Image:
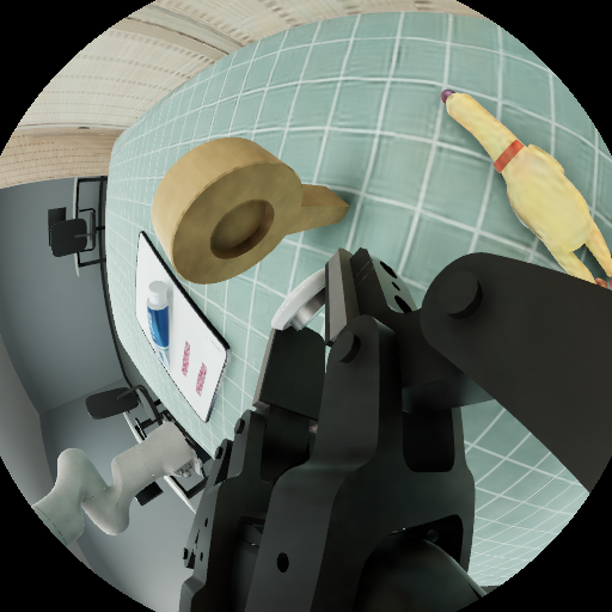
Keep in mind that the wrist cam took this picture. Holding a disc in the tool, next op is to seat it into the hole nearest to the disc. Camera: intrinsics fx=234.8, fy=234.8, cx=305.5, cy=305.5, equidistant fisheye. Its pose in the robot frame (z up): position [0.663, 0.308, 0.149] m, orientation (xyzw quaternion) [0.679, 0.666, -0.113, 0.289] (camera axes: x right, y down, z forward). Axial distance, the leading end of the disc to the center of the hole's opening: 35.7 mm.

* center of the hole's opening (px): [243, 231]
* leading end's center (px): [296, 289]
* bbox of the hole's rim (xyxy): [210, 199, 274, 259]
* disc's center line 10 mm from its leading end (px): [317, 310]
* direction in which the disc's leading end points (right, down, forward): [-0.69, -0.71, 0.11]
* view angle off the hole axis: 55 degrees
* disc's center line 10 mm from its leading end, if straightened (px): [315, 311]
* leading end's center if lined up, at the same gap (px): [297, 293]
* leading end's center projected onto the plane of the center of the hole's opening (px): [241, 225]

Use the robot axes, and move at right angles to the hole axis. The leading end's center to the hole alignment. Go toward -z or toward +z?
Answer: -z

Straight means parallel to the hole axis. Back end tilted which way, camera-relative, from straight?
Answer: Away from the camera.

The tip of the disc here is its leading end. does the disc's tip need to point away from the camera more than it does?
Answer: yes

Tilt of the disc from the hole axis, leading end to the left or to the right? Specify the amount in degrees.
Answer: left, 3 degrees

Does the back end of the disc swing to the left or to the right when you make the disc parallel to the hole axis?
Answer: left

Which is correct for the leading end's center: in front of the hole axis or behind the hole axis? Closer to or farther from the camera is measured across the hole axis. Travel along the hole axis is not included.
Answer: in front

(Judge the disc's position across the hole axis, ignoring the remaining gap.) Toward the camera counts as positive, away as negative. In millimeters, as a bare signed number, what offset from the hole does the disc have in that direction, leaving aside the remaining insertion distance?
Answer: 4

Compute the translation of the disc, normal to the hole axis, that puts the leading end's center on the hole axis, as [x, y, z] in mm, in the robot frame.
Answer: [1.8, -1.9, -2.9]

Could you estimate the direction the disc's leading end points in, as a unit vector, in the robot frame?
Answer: [-0.73, -0.68, 0.11]
